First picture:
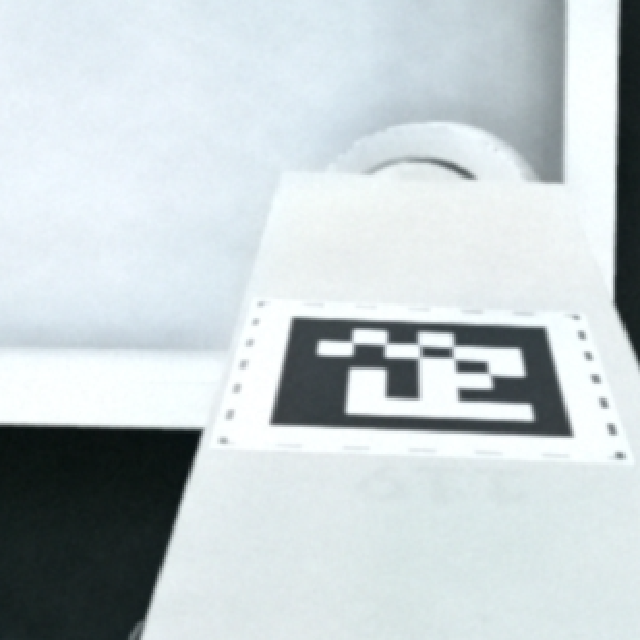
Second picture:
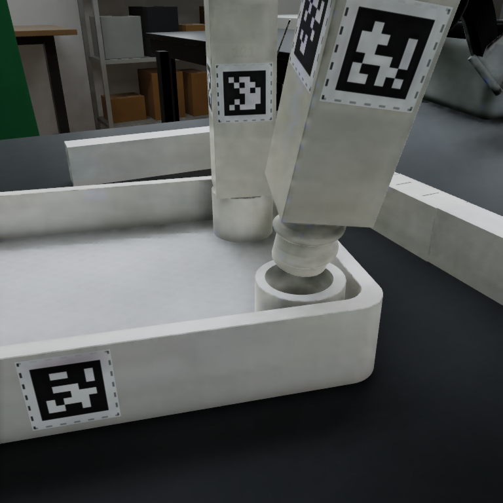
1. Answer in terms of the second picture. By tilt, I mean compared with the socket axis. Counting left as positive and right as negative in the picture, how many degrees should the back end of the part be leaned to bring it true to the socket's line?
11°
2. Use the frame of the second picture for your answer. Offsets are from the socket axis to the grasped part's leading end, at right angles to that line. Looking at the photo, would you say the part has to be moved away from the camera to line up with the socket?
No
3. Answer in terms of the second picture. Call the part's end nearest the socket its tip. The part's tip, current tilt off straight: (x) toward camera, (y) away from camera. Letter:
y
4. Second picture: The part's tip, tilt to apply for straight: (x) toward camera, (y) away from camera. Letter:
x
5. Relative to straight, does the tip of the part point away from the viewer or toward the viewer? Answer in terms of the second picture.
away
